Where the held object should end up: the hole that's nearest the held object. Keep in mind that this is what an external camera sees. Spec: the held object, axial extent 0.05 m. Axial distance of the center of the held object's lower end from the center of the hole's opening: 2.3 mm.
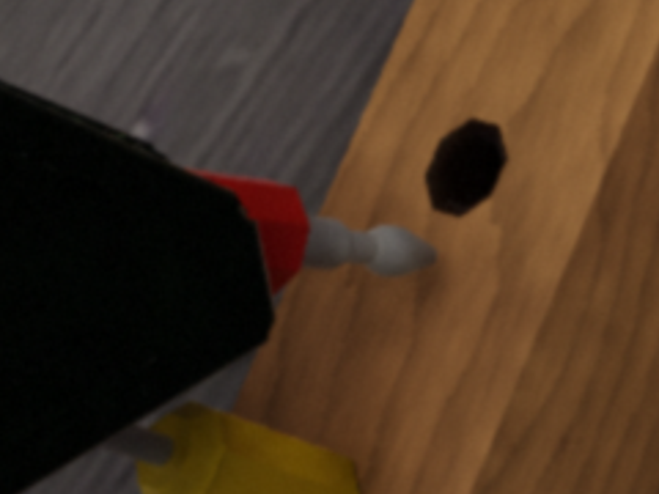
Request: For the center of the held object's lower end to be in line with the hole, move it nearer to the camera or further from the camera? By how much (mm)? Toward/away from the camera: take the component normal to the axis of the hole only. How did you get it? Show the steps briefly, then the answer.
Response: Leading end at [433, 256], hole at [465, 167]
Gap along the axis ≈ 2.3 mm
Pushed straight in, it lands at [450, 264]
Its miss has a component of 32.4 px nearer to the camera
Scale that way ≈ 7.74 px/mm
Offset = 32.4 / 7.74 = 4.2 mm
Answer: 4.2 mm further

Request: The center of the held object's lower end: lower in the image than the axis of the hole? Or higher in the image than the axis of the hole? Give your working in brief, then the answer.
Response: Leading end at [433, 256], hole at [465, 167]
Gap along the axis ≈ 2.3 mm
Pushed straight in, it lands at [450, 264]
Its miss has a component of 93.5 px toward the bottom of the picture
Scale that way ≈ 11.31 px/mm
Offset = 93.5 / 11.31 = 8.3 mm
Answer: lower

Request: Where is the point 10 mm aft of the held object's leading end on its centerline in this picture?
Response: [342, 245]

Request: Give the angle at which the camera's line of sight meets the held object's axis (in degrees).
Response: 49

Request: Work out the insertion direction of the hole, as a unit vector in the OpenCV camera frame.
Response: [0.51, 0.37, 0.78]

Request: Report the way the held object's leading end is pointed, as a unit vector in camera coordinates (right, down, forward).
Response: [0.60, 0.14, 0.79]

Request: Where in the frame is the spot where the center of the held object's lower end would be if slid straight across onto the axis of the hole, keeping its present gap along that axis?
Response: [448, 158]

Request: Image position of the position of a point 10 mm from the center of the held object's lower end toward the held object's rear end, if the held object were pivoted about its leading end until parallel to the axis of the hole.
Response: [353, 218]
